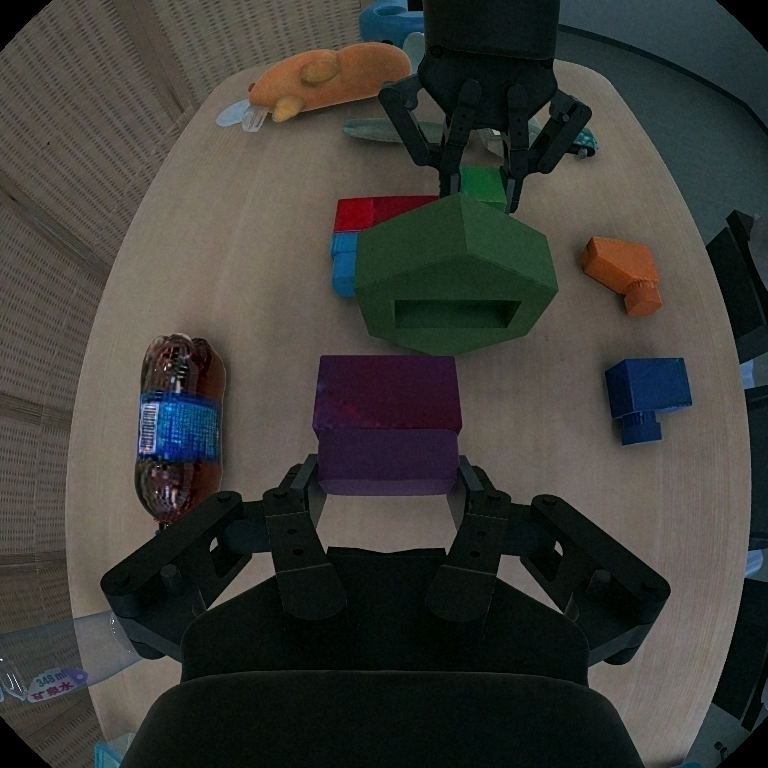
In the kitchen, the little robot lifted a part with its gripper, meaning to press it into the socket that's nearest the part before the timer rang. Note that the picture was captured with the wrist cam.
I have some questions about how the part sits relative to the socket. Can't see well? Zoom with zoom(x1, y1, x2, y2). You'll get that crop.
zoom(130, 210, 570, 650)
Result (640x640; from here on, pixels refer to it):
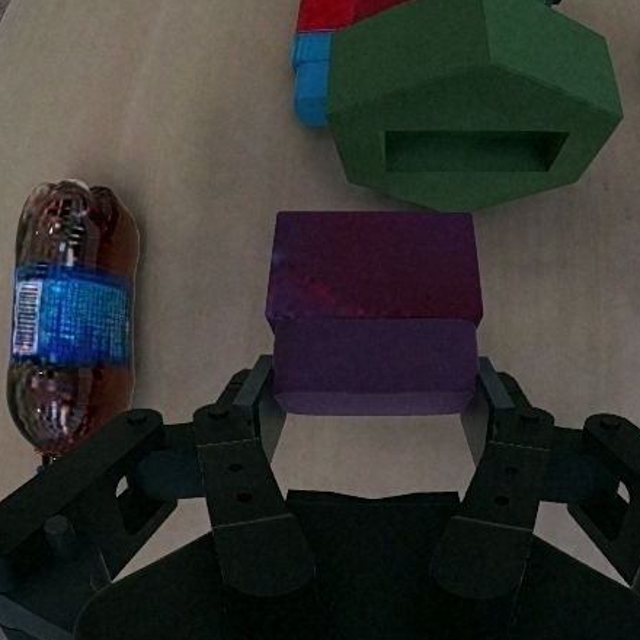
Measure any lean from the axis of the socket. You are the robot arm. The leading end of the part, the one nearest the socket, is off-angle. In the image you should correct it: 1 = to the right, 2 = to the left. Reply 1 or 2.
1
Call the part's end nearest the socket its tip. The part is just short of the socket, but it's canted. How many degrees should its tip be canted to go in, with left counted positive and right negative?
-3°
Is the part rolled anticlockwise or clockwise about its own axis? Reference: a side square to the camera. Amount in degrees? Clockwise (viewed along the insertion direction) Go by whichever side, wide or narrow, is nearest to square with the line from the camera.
0°
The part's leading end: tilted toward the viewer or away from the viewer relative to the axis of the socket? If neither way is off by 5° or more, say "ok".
Away
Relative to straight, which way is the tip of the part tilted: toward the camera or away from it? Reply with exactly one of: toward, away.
away
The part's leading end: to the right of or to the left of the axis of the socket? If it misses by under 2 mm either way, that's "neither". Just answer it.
Left
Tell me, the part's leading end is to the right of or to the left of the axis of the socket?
Left
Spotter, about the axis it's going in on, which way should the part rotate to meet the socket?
Counterclockwise
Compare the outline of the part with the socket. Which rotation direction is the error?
Clockwise
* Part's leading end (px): (374, 236)
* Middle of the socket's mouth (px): (471, 152)
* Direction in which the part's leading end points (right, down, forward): [0.00, -0.86, 0.51]
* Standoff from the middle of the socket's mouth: 31.6 mm
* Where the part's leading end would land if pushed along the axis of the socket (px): (375, 152)
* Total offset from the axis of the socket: 34.7 mm
